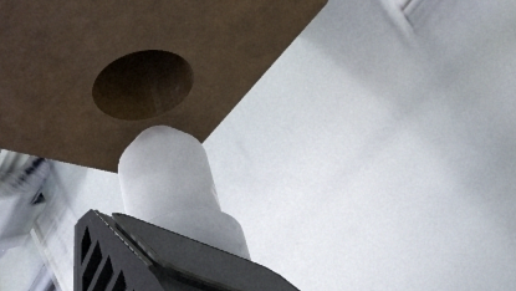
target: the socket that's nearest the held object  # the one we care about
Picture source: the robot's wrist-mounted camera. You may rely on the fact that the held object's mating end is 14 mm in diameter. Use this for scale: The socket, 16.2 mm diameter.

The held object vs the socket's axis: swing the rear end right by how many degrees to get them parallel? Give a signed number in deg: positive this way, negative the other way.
+1
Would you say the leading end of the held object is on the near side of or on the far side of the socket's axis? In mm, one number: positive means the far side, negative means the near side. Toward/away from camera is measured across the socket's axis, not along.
+6.6
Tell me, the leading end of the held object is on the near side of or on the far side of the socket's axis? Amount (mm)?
6.6 mm to the far side
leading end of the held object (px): (156, 137)
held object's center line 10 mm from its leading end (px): (167, 186)
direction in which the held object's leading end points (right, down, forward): [-0.26, -0.70, 0.66]
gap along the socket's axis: 5.5 mm
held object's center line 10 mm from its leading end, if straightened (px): (169, 186)
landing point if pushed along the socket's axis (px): (150, 112)
